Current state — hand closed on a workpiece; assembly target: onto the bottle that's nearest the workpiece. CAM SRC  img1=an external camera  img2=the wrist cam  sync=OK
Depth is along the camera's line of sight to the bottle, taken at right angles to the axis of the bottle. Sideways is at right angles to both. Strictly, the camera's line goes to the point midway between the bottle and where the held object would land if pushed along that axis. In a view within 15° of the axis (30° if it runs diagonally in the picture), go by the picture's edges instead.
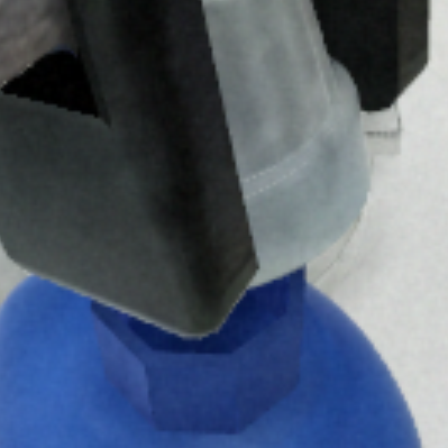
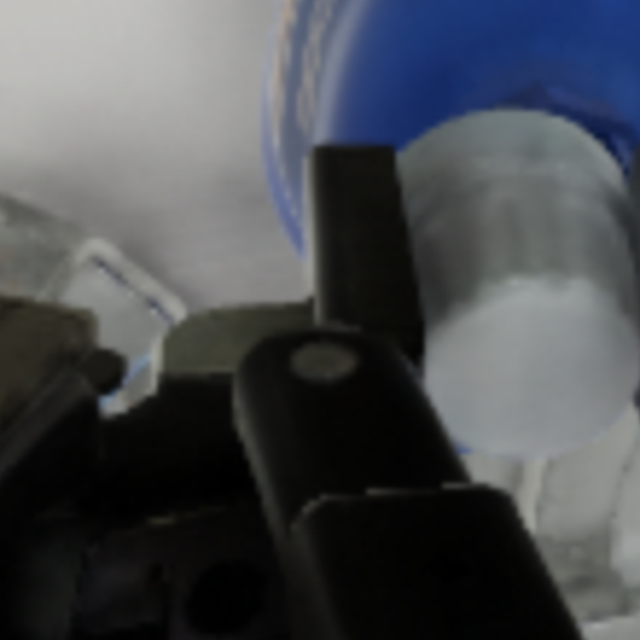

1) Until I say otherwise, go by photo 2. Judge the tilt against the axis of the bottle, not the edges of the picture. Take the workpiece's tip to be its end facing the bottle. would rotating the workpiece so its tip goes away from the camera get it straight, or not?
yes
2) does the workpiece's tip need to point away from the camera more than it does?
yes
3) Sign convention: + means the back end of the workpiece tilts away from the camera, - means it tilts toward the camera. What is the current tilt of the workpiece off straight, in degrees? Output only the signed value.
+15
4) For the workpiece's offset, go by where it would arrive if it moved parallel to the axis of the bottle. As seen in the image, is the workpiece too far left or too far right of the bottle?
Too far left
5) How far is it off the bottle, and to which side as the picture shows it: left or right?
6.0 mm to the left
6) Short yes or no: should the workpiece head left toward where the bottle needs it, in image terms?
No
